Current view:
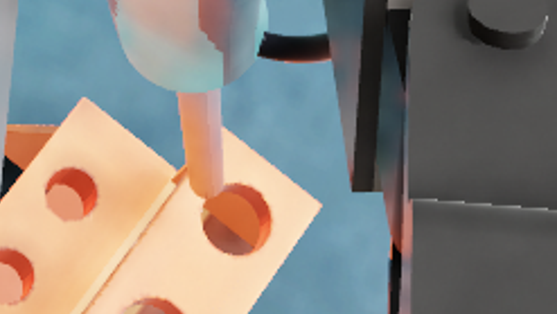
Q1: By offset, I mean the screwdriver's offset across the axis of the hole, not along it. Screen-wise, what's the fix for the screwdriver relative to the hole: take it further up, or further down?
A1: Take it further down on the screen.

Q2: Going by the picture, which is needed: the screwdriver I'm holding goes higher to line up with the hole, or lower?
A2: lower

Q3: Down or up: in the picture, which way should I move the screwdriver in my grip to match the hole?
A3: down

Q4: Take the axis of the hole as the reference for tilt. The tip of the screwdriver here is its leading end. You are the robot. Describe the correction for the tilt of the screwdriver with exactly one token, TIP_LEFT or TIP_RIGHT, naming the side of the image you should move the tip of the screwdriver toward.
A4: TIP_LEFT

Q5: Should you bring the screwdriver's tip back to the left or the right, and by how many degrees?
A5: The left, 15°

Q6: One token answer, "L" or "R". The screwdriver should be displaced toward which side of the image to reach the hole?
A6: R

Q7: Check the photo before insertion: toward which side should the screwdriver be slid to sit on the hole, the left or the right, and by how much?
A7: The right, 8 mm
